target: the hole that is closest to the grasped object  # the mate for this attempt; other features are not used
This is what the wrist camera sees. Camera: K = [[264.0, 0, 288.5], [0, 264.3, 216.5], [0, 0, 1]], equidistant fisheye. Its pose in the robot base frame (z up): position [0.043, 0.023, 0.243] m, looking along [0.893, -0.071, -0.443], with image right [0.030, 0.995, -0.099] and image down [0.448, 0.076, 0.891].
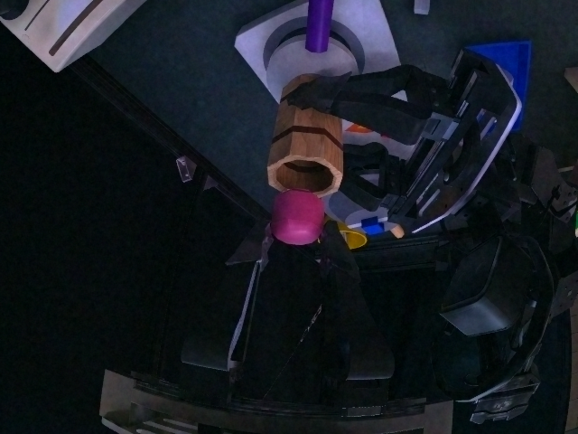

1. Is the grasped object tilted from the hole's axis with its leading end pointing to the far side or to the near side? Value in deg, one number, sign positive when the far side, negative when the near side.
-1
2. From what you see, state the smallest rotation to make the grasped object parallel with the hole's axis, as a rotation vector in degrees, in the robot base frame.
[0, -1, 0]
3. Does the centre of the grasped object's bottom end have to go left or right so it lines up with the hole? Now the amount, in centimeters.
Right, 0.18 cm
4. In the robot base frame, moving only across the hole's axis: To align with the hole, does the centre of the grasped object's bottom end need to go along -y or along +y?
+y
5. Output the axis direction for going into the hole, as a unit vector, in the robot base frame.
[0.00, 0.00, -1.00]
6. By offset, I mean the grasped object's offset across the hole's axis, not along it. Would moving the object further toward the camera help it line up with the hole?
Yes
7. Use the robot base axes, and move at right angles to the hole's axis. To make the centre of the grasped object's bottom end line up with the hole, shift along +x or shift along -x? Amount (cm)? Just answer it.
-x, 0.24 cm
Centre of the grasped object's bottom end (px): [299, 197]
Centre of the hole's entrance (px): [304, 179]
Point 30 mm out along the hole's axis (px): [299, 227]
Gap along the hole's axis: 1.03 cm
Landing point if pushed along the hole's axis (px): [300, 181]
